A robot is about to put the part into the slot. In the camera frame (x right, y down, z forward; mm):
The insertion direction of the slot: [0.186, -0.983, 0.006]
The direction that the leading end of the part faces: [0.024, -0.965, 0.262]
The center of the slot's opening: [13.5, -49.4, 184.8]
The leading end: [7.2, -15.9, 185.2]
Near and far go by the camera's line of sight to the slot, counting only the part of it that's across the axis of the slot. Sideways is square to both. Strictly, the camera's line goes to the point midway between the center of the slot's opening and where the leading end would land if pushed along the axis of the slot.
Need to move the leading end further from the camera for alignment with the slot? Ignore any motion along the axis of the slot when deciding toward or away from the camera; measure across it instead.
No

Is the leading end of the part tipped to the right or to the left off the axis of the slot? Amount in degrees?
9 degrees left

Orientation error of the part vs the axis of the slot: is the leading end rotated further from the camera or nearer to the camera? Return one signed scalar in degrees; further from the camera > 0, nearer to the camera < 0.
15
